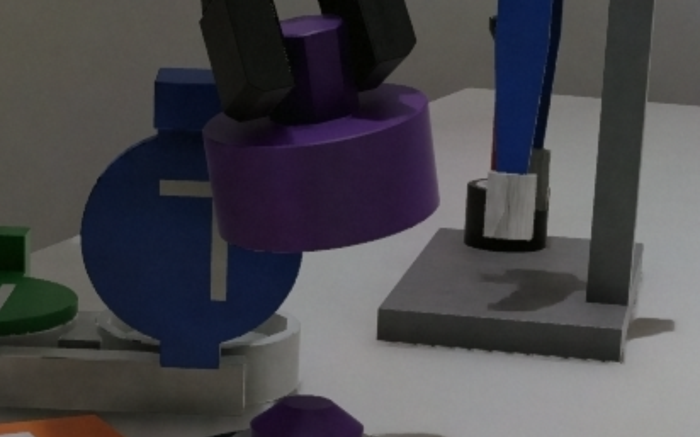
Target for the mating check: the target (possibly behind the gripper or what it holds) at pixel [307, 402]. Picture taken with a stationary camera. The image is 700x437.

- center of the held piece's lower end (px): [328, 215]
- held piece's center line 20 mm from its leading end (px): [312, 101]
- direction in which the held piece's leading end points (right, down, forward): [0.15, 0.92, 0.36]

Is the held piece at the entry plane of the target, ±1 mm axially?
no
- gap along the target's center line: 33.3 mm
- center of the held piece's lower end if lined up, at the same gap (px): [315, 214]
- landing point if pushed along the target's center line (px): [320, 403]

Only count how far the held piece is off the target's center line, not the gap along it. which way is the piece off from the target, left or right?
right

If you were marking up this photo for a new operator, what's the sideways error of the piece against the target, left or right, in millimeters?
Right, 2.2 mm

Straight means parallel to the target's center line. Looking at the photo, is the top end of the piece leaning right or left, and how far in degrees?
Left, 10°

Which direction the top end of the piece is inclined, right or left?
It is inclined to the left.

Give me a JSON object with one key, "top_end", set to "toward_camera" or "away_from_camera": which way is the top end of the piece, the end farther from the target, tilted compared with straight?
{"top_end": "toward_camera"}

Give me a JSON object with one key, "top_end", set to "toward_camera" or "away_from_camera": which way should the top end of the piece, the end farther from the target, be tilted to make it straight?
{"top_end": "away_from_camera"}
